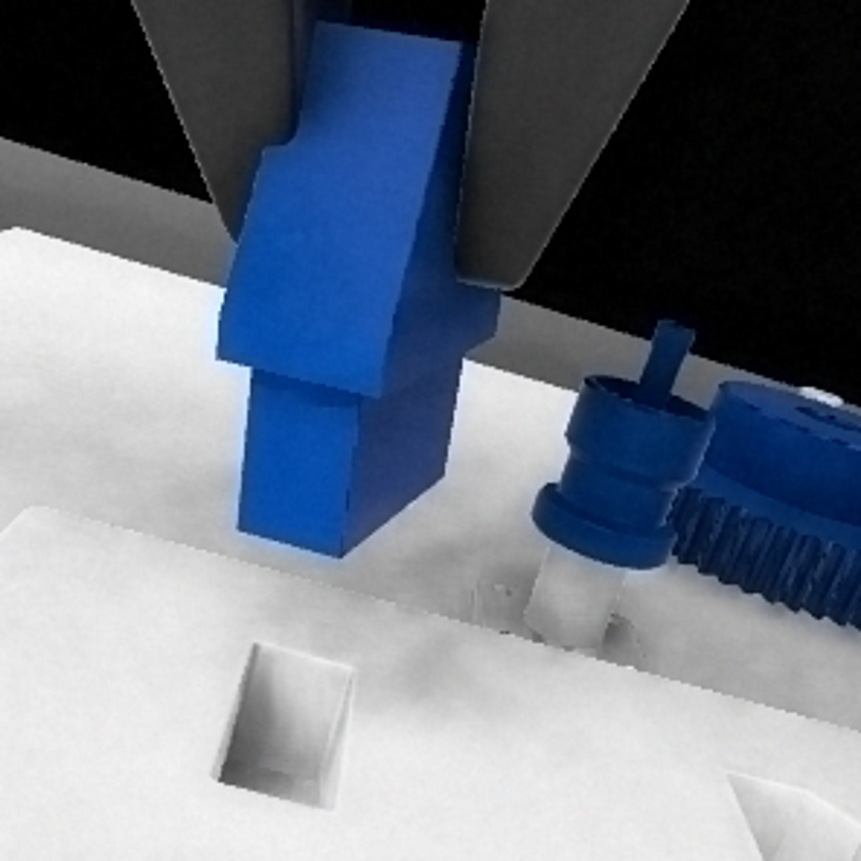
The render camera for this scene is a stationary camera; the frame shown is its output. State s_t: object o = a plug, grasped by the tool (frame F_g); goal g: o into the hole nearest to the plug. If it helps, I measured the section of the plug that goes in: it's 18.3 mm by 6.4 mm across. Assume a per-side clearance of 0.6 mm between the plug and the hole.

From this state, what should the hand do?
Swing the plug's top 8° to the right, pivoting on its leading end. Roll it 18° anticlockwise, as seen from its top. Shift the plug 2 mm toward the viewer. Then push it straight in.
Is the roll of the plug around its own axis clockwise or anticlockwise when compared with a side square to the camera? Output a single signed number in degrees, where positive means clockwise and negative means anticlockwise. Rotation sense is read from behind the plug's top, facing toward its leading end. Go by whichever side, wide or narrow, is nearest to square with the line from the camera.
20
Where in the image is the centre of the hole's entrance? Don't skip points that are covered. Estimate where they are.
(291, 716)
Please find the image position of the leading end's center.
(349, 500)
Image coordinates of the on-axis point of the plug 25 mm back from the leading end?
(408, 59)
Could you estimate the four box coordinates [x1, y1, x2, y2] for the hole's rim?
[209, 639, 356, 810]
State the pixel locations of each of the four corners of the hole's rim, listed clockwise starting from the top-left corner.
(255, 639), (356, 667), (336, 810), (209, 777)
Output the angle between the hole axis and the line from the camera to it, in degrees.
62°
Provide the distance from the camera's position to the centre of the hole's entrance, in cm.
8.0 cm
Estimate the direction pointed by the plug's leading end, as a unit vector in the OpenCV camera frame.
[-0.14, 0.89, 0.43]
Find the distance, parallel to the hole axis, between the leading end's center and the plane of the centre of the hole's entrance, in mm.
14 mm
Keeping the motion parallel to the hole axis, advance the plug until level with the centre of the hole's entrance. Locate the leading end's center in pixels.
(293, 700)
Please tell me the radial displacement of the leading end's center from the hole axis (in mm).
2 mm
